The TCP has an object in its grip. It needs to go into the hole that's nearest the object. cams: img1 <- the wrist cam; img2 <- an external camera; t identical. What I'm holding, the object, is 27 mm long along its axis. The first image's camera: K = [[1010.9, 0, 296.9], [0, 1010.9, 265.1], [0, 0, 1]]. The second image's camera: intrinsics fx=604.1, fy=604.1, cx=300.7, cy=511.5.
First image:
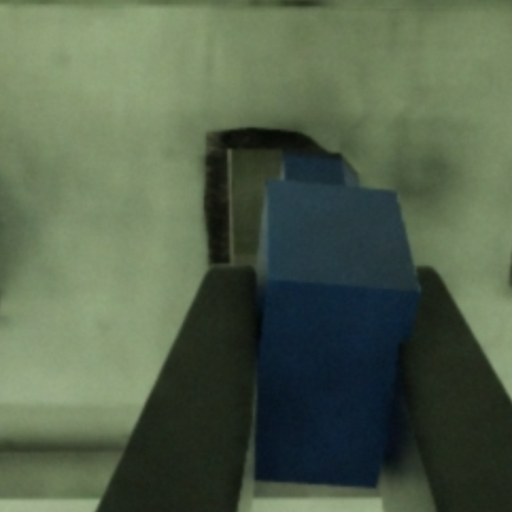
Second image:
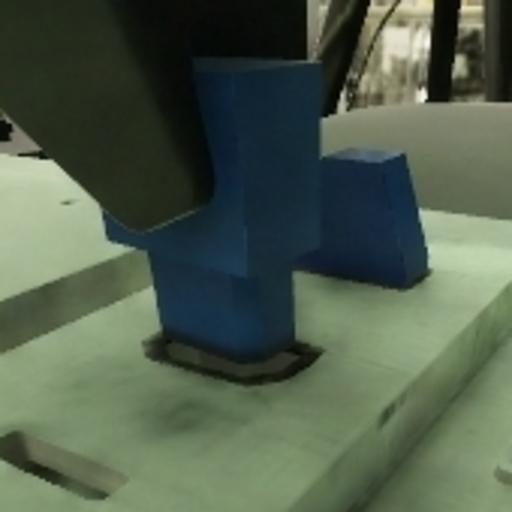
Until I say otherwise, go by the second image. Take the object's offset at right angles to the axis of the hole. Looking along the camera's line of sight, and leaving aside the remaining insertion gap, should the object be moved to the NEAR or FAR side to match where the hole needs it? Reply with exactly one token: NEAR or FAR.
FAR
